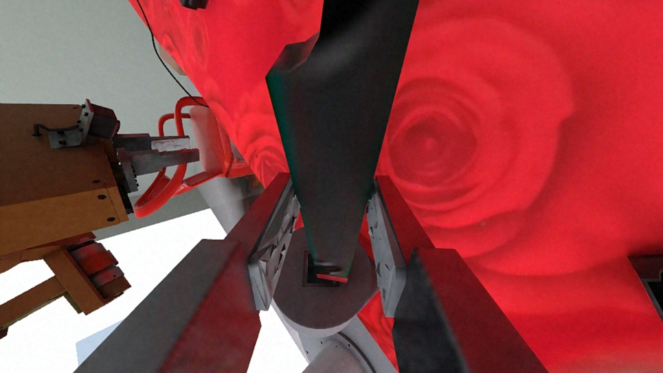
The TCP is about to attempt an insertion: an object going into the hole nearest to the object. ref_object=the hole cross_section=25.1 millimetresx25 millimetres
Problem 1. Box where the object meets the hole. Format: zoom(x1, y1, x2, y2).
zoom(290, 190, 390, 290)
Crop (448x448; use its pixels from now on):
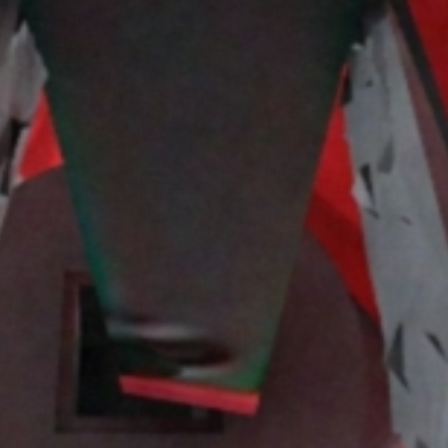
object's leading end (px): [198, 336]
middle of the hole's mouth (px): [140, 348]
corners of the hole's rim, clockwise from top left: [78, 284], [203, 286], [207, 417], [70, 417]
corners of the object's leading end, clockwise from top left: [147, 264], [269, 283], [254, 414], [123, 392]
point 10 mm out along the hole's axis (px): [142, 329]
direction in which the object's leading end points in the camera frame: [0.01, 0.58, 0.82]
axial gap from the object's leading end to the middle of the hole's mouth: 0.007 m
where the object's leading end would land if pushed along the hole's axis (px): [195, 349]
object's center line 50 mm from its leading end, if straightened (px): [226, 210]

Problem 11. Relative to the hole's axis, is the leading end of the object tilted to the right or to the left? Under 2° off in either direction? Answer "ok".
right

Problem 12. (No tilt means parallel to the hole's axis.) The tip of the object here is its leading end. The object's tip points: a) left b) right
b

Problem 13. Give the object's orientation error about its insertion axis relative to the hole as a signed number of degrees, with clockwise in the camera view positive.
10°

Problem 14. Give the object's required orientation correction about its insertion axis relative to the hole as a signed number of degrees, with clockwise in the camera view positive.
-10°

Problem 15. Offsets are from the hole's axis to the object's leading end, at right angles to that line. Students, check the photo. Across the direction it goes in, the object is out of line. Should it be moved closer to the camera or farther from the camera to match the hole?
Closer

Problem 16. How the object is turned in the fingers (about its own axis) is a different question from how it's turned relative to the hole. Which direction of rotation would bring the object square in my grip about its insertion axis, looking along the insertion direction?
Counterclockwise

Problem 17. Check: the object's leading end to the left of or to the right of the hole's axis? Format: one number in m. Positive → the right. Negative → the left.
0.010

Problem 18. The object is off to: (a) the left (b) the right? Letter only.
b

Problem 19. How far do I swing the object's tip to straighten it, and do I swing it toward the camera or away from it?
6°, toward the camera

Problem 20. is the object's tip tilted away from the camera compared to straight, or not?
yes
